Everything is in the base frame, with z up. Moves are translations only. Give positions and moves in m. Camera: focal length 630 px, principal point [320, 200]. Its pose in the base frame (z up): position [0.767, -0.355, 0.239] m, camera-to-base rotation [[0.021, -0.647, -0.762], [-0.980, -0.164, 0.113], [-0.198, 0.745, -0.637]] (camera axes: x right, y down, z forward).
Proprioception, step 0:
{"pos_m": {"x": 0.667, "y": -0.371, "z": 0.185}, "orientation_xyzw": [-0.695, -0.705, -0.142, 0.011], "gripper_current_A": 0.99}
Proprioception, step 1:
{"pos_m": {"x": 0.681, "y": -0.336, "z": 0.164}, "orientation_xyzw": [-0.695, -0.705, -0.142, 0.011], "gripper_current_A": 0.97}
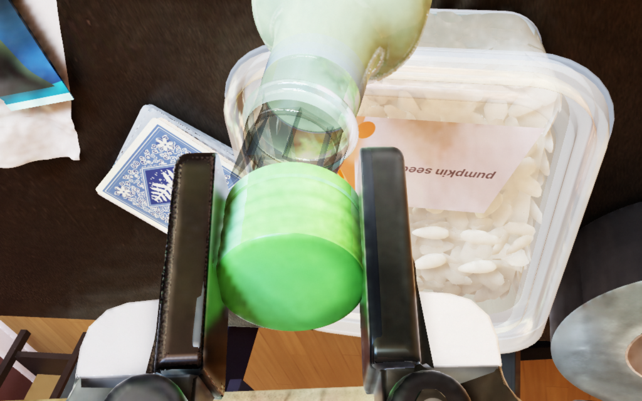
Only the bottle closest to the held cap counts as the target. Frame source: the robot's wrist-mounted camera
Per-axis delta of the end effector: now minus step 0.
{"x": 0.014, "y": 0.035, "z": -0.021}

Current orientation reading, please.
[-0.695, -0.705, -0.142, 0.011]

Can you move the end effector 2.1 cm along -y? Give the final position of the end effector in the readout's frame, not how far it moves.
{"x": 0.681, "y": -0.357, "z": 0.164}

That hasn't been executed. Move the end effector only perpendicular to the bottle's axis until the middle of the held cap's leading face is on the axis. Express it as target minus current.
{"x": -0.003, "y": 0.005, "z": 0.000}
